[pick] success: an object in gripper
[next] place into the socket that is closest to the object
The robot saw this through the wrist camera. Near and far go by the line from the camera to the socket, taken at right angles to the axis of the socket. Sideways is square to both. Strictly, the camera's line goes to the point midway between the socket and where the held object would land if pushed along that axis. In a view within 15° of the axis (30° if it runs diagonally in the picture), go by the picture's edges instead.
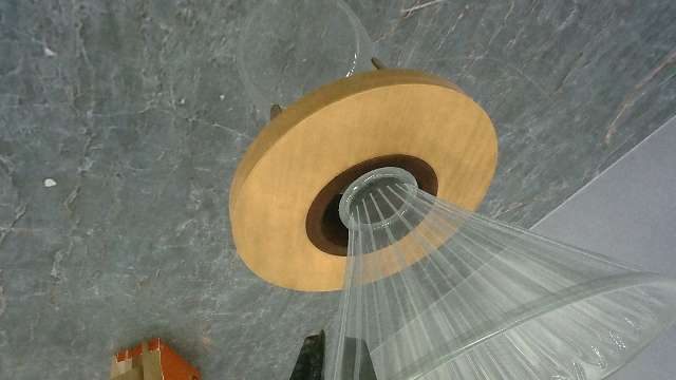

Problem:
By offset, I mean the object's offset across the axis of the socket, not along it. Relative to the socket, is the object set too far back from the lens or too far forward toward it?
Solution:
Too far forward toward the lens, 12.4 mm.
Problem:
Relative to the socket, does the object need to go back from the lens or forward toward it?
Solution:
Back from the lens, 12.4 mm.
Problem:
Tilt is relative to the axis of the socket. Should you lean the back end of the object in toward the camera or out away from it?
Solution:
away
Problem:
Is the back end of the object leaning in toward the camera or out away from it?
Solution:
toward
